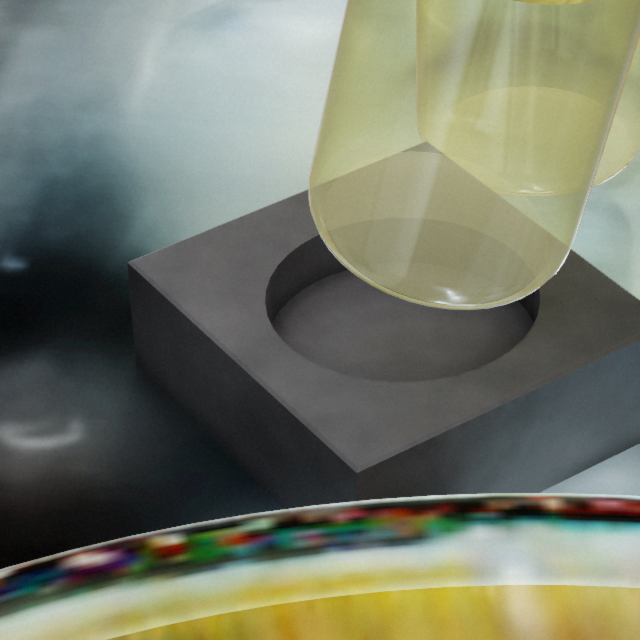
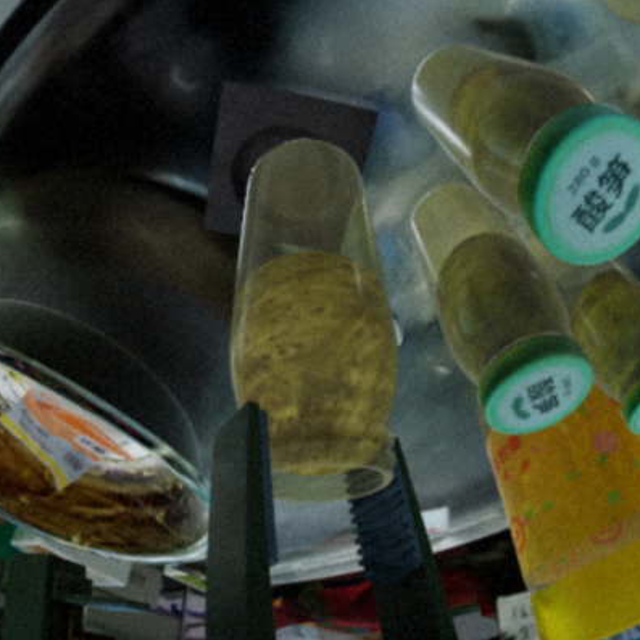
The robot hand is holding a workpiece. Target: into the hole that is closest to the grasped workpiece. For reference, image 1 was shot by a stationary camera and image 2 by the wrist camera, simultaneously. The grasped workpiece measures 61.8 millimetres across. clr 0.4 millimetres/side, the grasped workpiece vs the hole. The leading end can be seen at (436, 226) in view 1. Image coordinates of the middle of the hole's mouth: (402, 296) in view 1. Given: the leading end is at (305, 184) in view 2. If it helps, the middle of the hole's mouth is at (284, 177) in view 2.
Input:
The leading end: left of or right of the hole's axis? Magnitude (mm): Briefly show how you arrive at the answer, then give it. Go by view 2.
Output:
Leading end at (305, 184), hole at (284, 177)
Gap along the axis ≈ 12.6 mm
Pushed straight in, it lands at (305, 176)
Its miss has a component of 21.2 px right
Scale that way ≈ 1.73 px/mm
Offset = 21.2 / 1.73 = 12.3 mm
Final answer: 12.3 mm right

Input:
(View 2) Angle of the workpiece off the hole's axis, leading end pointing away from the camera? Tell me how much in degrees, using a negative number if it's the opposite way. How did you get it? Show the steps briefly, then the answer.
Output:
Leading end at (305, 184)
50 mm back along its center line: (308, 244)
If it were straight, that would be at (302, 225)
The difference has a component of 19.7 px away from the camera
At about 1.95 px/mm, that's 19.7 / 1.95 = 10.1 mm
Its rear end leans asin(10.1 / 50) = 12° that way, so its leading end points toward the camera
Final answer: -12

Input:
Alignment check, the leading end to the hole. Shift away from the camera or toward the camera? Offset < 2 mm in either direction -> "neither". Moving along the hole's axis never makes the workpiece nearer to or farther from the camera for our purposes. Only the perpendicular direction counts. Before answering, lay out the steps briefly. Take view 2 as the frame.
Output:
View 2: leading end at (305, 184), hole at (284, 177)
View 1: leading end at (436, 226), hole at (402, 296)
Let g be the gap along the axis, d the offset away from view 2's camera, and s the offset to the right in view 2
s ≈ 12.2 mm
In view 2 it looks 1.4 mm out along the axis: 0.36 g + 0.93 d - 0.06 s = 1.4
In view 1 it looks 15.9 mm out along the axis: 0.8 g - 0.46 d + 0.38 s = 15.9
Solving: g = 12.6 mm, d = -2.6 mm
Final answer: Away
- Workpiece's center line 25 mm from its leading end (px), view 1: (458, 143)
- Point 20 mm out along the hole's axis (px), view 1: (401, 224)
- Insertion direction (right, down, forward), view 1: [0.02, 0.80, 0.60]
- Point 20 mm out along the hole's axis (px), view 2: (281, 190)
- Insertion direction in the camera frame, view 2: [-0.01, -0.51, 0.86]
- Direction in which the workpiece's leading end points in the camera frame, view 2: [-0.06, -0.68, 0.73]
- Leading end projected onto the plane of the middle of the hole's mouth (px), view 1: (436, 271)

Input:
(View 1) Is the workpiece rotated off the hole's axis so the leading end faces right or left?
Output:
Left

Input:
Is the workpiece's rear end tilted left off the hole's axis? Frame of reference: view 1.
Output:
No

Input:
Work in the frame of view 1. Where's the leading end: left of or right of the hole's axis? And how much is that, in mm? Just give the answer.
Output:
7.8 mm right

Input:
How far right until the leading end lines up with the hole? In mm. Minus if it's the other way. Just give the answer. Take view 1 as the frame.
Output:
-7.8
